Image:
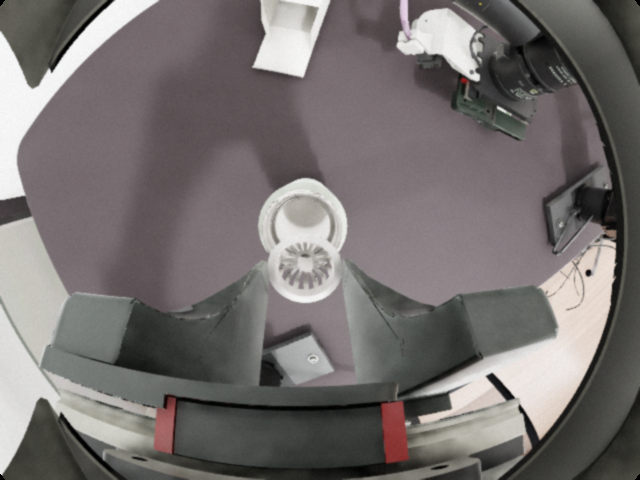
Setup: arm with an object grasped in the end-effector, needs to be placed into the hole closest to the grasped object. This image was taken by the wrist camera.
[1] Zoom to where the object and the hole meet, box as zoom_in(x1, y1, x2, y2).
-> zoom_in(210, 140, 400, 330)
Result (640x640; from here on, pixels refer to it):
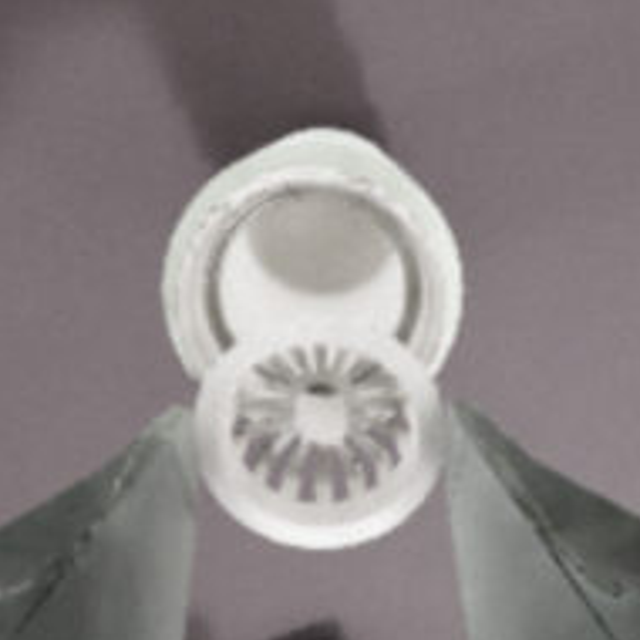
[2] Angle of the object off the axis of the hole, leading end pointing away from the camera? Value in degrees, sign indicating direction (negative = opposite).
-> -4
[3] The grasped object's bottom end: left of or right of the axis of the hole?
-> right
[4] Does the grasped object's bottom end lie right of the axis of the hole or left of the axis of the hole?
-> right
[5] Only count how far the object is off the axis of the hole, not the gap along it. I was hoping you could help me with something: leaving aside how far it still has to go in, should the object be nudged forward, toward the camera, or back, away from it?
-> forward
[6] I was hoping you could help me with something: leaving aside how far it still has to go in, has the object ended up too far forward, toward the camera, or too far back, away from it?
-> back
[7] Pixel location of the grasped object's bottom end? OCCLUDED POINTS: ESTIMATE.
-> [321, 401]
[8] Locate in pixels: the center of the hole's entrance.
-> [309, 312]
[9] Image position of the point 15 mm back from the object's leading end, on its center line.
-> [319, 434]
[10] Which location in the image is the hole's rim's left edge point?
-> [179, 300]
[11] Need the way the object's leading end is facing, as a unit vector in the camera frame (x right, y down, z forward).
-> [-0.03, -0.31, 0.95]
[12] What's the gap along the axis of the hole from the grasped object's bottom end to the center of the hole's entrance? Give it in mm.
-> Hard to tell when looking along the axis: roughly 0 to 7 mm. A look from the side would help.
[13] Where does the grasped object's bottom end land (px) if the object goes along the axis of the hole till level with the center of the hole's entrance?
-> [321, 395]
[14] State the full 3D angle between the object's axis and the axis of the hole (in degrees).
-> 4°
